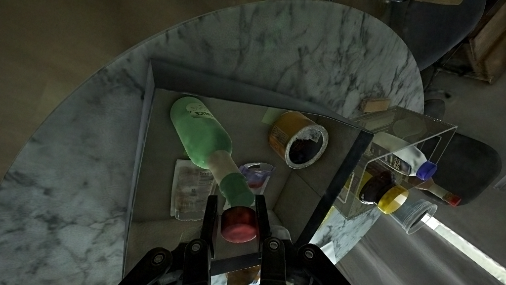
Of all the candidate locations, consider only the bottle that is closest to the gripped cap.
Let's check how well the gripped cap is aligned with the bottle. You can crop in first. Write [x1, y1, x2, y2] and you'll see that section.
[170, 160, 270, 260]
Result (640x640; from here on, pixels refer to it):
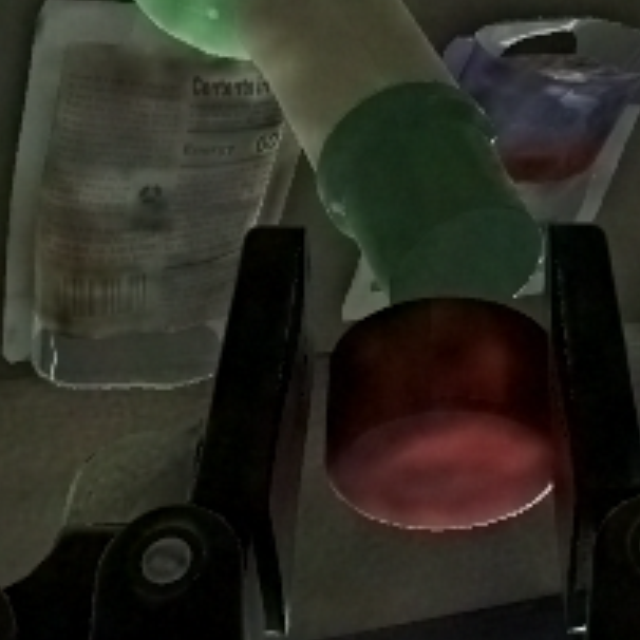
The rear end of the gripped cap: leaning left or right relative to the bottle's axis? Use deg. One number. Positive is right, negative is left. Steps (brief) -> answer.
Leading end at [443, 364]
10 mm back along its center line: [445, 444]
If it were straight, that would be at [477, 433]
The difference has a component of 33.3 px left
At about 9.34 px/mm, that's 33.3 / 9.34 = 3.6 mm
Its rear end leans asin(3.6 / 10) = 21° that way, so its leading end points right
Answer: -21
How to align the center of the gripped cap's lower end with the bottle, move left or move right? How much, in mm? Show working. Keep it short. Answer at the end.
Leading end at [443, 364], bottle at [468, 270]
Gap along the axis ≈ 11.6 mm
Pushed straight on, it lands at [408, 292]
Its miss has a component of 63.1 px left
Scale that way ≈ 8.26 px/mm
Offset = 63.1 / 8.26 = 7.6 mm
Answer: right, 7.6 mm
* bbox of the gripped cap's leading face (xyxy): [329, 295, 556, 428]
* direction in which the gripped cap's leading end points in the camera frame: [-0.07, -0.59, 0.80]
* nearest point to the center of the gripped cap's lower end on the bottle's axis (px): [506, 340]
